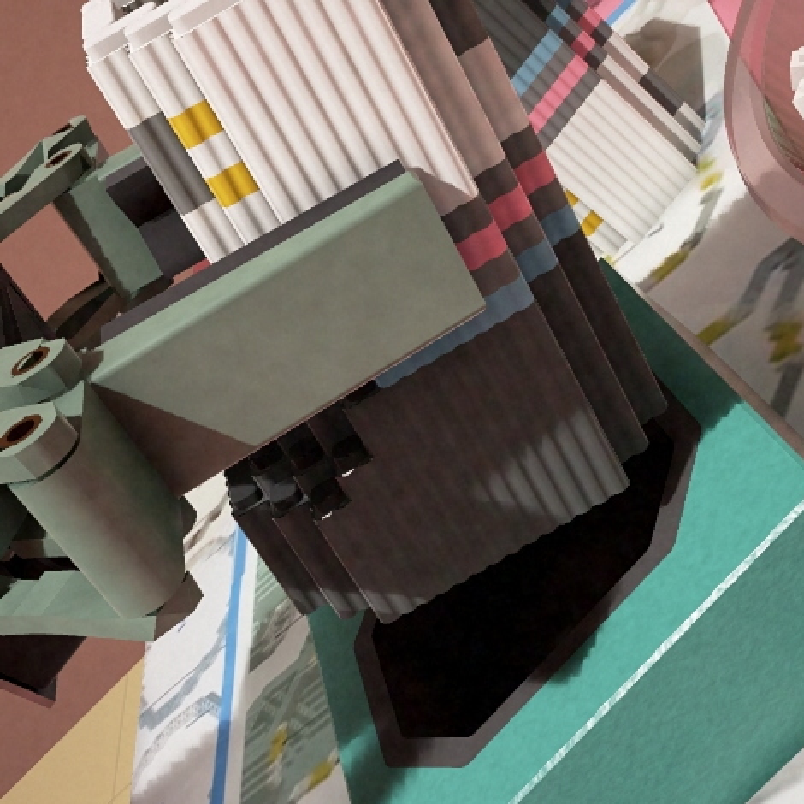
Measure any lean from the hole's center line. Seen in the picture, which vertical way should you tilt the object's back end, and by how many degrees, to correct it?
Down, 21°
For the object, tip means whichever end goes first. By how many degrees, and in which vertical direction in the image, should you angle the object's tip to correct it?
21° up
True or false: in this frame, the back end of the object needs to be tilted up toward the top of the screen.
False
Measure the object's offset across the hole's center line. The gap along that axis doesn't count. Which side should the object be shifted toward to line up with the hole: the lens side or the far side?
the far side
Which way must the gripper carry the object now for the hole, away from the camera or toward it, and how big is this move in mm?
Away from the camera, 3 mm.
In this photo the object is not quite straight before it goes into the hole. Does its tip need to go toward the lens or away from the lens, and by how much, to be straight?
Toward the lens, 8°
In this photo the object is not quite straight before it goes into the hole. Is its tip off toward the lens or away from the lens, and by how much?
Away from the lens, 8°
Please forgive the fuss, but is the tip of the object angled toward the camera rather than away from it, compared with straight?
No
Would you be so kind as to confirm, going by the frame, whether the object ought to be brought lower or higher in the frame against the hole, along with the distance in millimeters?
Lower, 8 mm
